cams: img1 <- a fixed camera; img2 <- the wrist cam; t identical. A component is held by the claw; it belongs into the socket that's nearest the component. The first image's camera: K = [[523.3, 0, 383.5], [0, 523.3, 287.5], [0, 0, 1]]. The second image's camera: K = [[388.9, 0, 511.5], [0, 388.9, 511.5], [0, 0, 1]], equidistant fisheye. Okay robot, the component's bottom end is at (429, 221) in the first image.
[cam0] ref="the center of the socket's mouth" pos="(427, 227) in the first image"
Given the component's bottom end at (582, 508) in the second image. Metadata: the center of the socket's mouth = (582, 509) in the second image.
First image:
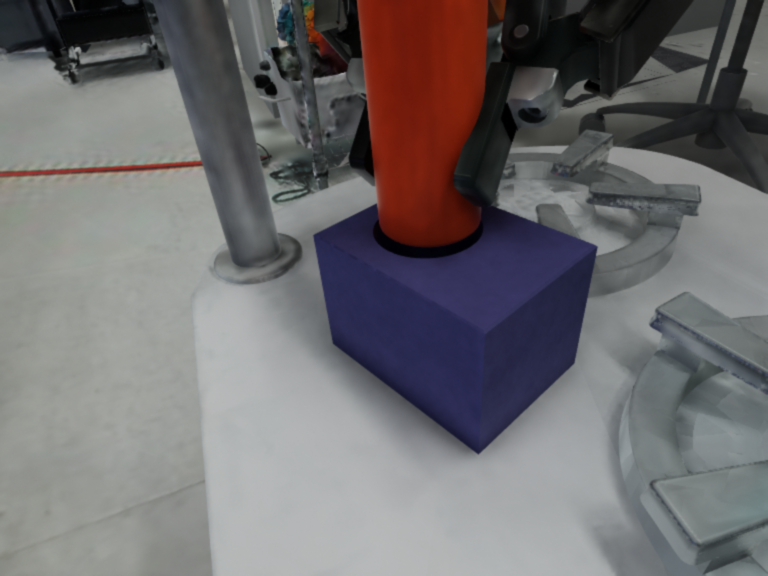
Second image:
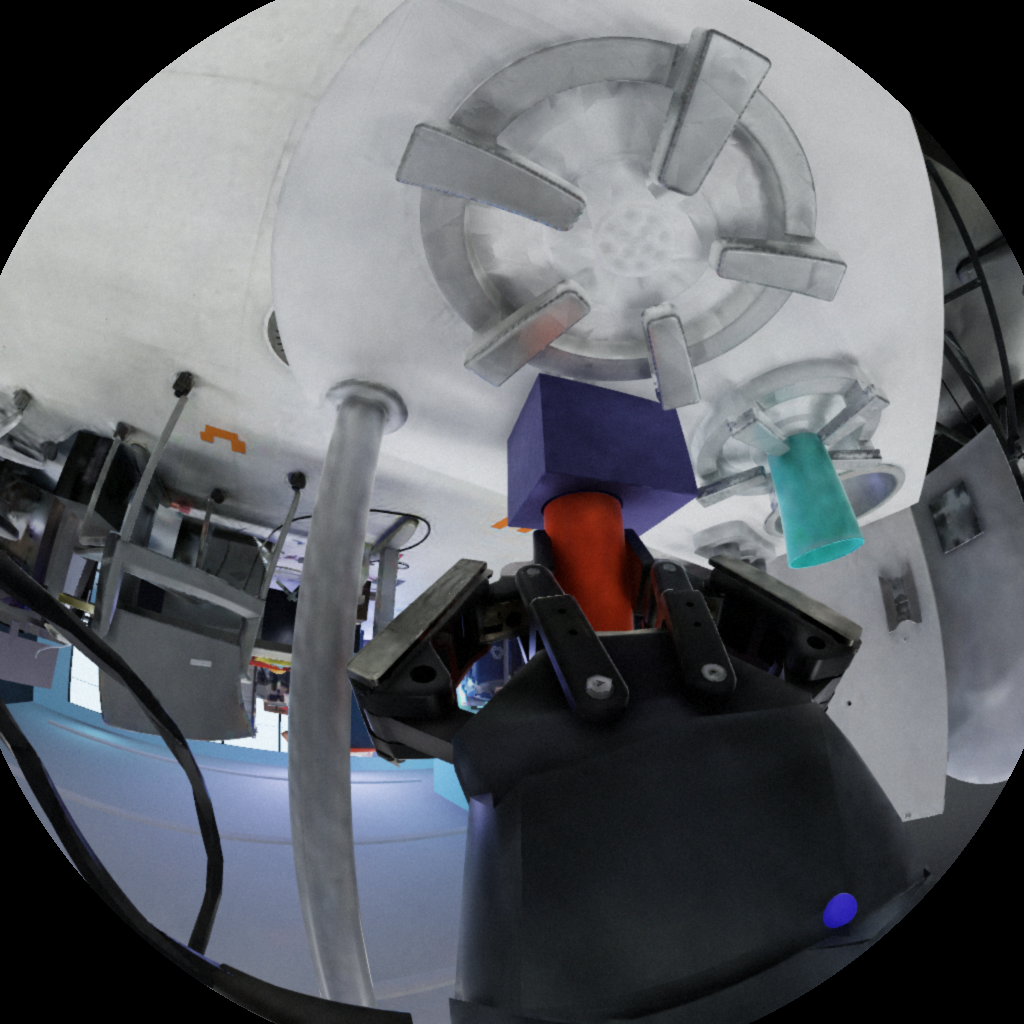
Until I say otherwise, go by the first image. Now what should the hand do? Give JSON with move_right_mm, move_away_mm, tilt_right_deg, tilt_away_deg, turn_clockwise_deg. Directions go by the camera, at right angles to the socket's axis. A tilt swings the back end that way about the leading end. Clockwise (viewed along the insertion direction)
{"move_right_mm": -0.8, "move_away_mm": -2.6, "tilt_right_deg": 0, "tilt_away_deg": 0, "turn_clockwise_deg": 0}
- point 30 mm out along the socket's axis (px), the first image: (425, 143)
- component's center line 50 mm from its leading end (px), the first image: (424, 70)
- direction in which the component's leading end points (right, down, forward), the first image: [0.08, 0.79, 0.60]
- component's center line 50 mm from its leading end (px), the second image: (590, 620)
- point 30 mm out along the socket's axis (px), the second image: (587, 573)
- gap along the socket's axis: 0.9 mm
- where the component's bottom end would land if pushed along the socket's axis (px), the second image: (582, 506)
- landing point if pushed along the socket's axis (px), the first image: (429, 223)
